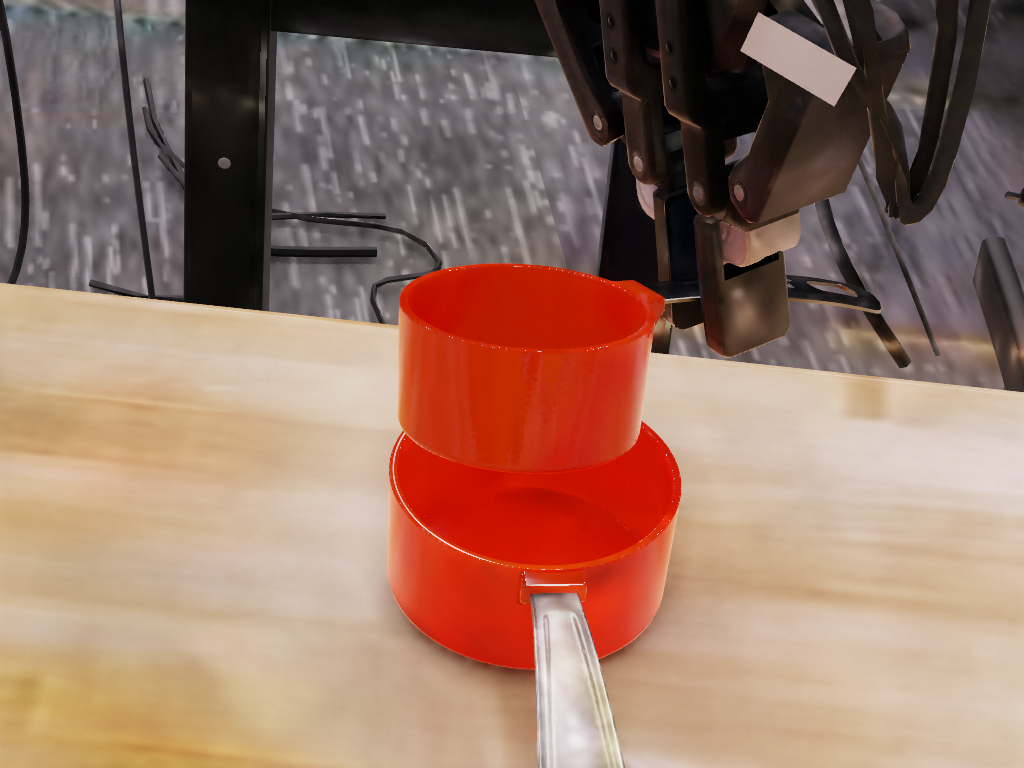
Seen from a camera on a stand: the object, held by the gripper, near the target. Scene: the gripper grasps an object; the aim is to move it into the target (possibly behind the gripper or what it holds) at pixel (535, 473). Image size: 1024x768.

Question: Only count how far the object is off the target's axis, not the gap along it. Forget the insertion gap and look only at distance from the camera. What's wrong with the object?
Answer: Too far from the camera.

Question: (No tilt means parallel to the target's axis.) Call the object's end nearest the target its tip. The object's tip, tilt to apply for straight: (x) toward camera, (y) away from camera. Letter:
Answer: y

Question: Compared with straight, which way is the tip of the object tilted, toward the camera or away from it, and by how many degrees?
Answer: Toward the camera, 15°

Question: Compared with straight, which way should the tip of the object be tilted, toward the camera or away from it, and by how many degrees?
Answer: Away from the camera, 15°

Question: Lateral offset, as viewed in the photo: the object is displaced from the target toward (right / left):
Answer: Left
